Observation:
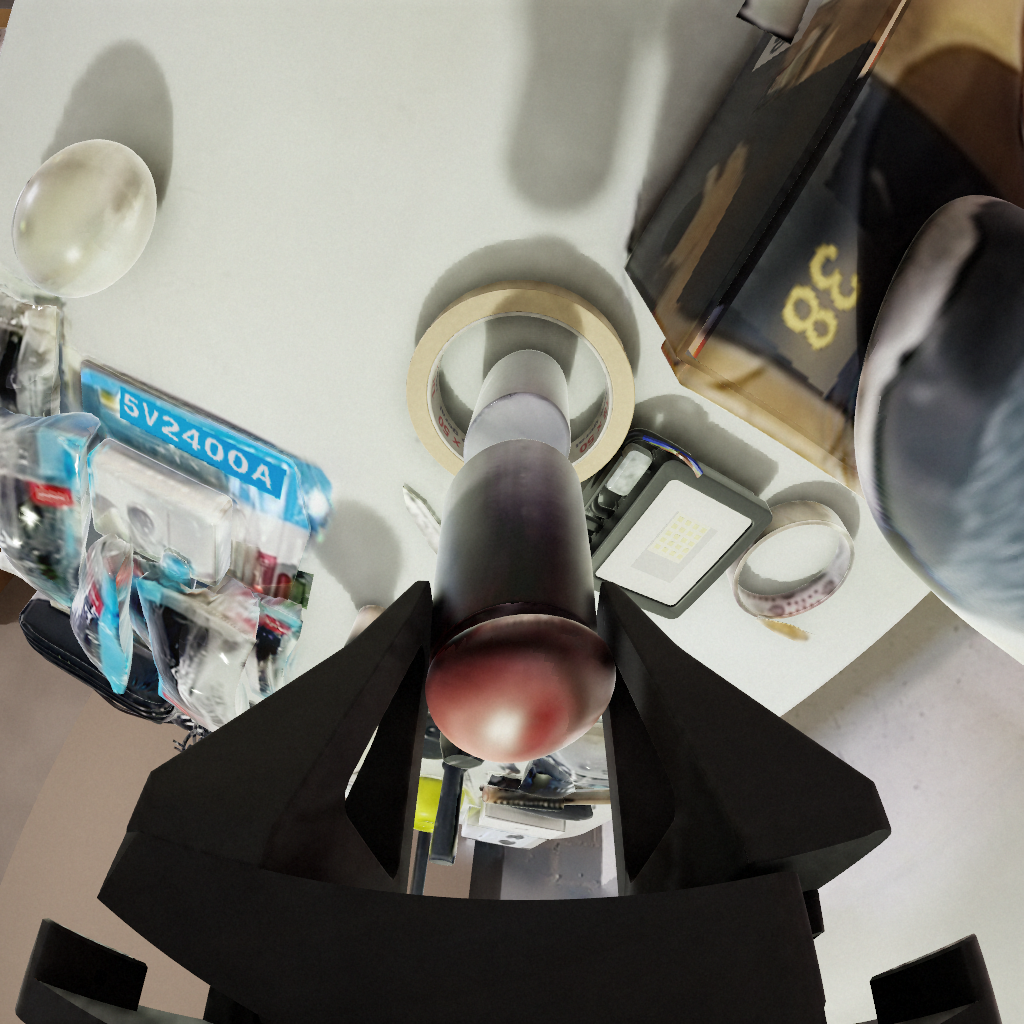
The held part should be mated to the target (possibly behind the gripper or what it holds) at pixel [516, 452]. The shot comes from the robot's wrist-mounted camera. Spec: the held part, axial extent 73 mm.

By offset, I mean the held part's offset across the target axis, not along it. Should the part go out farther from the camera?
Yes
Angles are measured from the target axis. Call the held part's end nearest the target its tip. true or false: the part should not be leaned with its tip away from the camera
true
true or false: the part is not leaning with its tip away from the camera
false
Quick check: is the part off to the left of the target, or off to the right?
It's off to the right.
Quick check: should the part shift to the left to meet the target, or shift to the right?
It should shift to the left.
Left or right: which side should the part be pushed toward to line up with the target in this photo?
left
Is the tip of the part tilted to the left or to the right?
The tip is tilted to the left.
